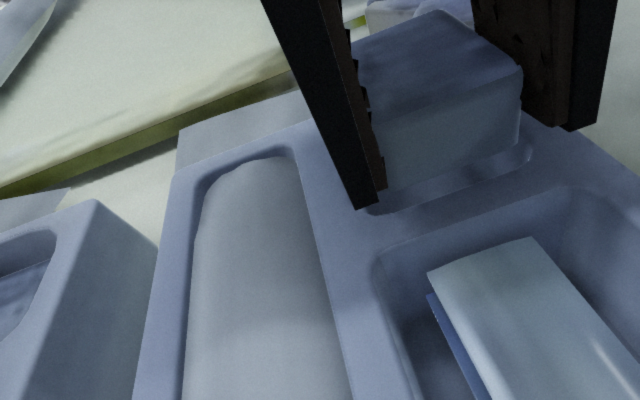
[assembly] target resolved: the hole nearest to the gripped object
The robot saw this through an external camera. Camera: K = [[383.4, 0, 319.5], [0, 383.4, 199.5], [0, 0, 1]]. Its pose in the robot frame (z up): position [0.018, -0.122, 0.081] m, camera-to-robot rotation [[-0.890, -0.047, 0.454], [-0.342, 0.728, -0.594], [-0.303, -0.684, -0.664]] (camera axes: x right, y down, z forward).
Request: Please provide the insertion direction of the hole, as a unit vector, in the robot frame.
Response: [0.00, 0.00, -1.00]

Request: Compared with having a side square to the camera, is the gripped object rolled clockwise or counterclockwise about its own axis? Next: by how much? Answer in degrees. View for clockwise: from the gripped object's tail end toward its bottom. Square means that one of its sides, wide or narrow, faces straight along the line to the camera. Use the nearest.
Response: Counterclockwise, 18°

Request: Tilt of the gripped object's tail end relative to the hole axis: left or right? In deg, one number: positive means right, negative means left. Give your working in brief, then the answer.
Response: Bottom at (419, 130)
10 mm back along its center line: (413, 91)
If it were straight, that would be at (412, 90)
The difference has a component of 1.1 px right
At about 5.25 px/mm, that's 1.1 / 5.25 = 0.2 mm
Its tail end leans asin(0.2 / 10) = 1° that way, so its bottom points left
Final answer: 1

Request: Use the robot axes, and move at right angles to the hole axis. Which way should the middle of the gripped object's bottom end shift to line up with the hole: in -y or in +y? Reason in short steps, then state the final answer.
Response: Move right ≈ -0.5 mm, along [-0.96, -0.28, 0.00]
Move away from the camera ≈ 1.5 mm, along [0.28, -0.96, 0.00]
y: -0.5 × -0.28 + 1.5 × -0.96 = -1.3 mm
Final answer: -y

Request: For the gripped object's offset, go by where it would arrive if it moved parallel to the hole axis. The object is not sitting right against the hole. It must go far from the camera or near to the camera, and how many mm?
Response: Far from the camera, by 1.5 mm.

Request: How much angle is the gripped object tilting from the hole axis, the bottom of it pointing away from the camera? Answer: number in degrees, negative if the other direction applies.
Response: 2

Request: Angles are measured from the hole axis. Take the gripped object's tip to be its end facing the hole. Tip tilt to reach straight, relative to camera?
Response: 2° toward the camera.
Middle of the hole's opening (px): (418, 139)
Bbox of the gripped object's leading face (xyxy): [341, 75, 522, 202]
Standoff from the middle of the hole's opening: 3.5 mm
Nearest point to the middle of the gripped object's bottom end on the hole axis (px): (415, 127)
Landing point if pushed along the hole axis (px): (421, 143)
